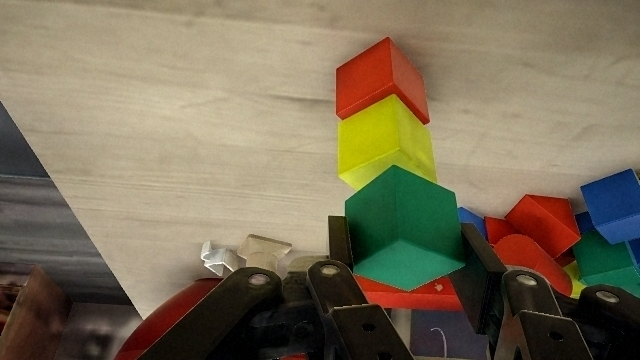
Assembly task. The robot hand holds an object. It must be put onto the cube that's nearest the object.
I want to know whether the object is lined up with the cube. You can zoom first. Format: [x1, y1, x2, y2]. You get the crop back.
[260, 60, 480, 280]
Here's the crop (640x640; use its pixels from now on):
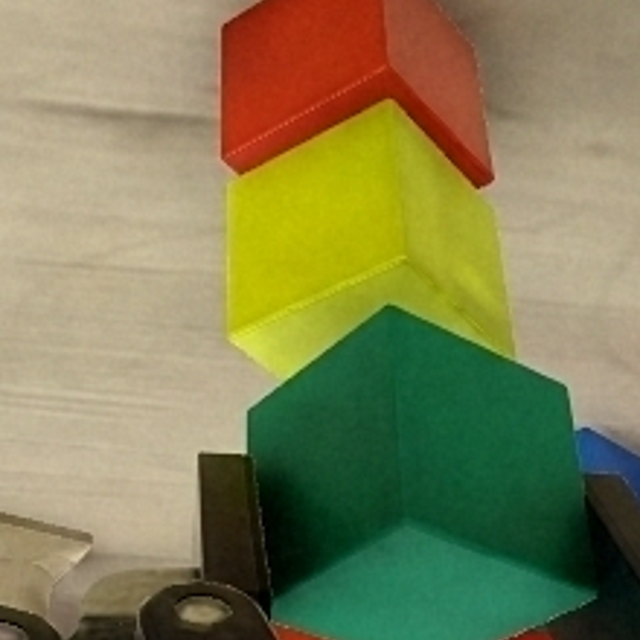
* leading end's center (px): [403, 396]
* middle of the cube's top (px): [373, 353]
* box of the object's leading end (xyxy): [243, 298, 570, 477]
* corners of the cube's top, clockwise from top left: [222, 339], [405, 257], [521, 367], [346, 433]
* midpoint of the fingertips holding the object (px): [398, 529]
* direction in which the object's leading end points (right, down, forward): [0.03, -0.81, 0.59]
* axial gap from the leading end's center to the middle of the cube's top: 11.5 mm
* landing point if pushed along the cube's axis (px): [397, 324]

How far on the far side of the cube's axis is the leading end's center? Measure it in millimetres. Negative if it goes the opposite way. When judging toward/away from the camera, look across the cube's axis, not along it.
-6.3

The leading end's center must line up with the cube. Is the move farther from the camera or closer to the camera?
farther

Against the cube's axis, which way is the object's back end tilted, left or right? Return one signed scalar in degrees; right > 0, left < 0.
0

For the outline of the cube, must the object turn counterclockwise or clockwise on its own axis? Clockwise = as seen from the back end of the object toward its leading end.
clockwise

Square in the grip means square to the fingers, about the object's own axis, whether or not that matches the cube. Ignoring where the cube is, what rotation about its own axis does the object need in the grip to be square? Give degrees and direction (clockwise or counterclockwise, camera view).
31° counterclockwise

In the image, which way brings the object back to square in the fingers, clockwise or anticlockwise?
anticlockwise
